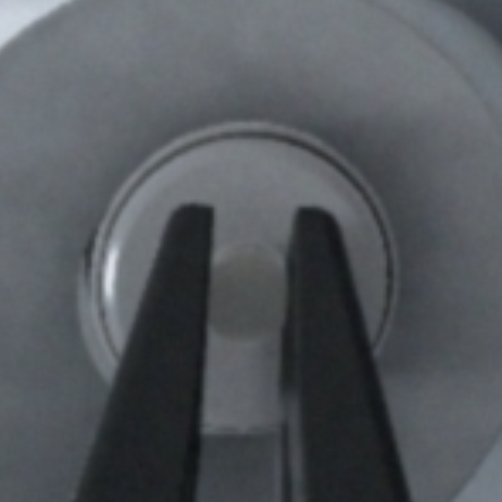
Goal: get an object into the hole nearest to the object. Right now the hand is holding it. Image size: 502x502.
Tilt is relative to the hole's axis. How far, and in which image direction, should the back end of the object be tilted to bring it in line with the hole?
2.9° to the right
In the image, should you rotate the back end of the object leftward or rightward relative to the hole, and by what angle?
Rightward, 2.9°
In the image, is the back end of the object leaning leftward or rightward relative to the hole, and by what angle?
Leftward, 2.9°
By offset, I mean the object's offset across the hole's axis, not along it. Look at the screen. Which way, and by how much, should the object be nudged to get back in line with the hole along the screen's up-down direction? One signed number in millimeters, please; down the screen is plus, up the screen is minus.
+4.0 mm
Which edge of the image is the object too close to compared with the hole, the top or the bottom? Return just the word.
top
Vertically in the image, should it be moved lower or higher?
Lower
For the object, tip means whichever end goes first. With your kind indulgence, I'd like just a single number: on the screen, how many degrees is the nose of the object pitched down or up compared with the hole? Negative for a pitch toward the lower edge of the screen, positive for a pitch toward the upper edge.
-5.3°
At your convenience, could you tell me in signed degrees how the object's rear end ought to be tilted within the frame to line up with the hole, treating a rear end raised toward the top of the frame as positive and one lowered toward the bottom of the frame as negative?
-5.3°
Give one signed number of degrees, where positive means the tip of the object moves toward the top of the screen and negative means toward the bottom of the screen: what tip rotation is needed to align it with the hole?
5.3
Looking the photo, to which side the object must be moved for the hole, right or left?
Left
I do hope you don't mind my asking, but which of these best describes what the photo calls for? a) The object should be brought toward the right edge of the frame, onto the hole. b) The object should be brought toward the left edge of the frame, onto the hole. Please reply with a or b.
b
